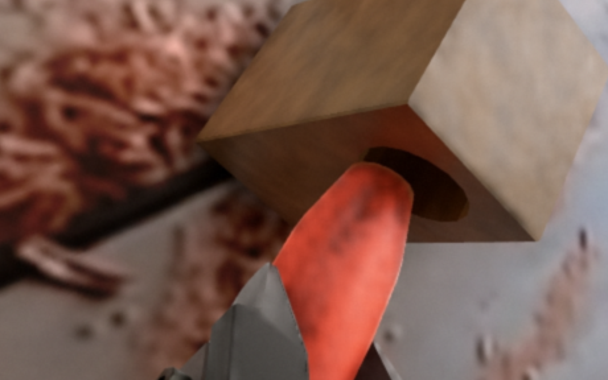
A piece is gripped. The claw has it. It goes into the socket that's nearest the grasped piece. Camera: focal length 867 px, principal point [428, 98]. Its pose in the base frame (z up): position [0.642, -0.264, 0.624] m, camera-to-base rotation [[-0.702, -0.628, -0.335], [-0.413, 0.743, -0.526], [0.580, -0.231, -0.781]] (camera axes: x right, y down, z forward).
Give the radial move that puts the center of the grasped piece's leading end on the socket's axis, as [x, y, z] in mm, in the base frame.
[-5.9, 0.0, 0.6]
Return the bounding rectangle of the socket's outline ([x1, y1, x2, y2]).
[358, 146, 470, 221]
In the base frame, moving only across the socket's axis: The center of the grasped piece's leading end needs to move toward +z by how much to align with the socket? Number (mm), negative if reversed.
+0.6
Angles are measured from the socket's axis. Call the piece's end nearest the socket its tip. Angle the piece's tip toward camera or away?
toward
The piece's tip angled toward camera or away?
away
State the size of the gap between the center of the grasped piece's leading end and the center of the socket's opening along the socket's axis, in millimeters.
4.1
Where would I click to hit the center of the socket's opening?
[412, 185]
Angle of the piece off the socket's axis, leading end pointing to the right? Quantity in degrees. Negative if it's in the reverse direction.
-2
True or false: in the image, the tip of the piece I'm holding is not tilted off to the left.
False
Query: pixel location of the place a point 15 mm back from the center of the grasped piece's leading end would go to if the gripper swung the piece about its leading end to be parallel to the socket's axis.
[344, 249]
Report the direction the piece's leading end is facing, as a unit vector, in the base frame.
[0.00, -1.00, -0.08]
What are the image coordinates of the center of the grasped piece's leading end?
[380, 184]
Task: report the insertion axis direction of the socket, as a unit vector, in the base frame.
[0.00, -1.00, 0.00]
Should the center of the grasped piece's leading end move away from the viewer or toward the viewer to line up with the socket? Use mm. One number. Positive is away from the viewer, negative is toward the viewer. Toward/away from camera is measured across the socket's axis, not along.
+1.8
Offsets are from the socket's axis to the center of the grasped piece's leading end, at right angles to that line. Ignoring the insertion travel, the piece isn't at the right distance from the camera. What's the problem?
It's too close to the camera.
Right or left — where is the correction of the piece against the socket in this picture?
Right
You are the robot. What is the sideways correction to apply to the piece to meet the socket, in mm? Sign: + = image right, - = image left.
+5.6 mm
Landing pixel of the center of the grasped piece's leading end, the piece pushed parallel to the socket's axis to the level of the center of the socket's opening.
[389, 168]
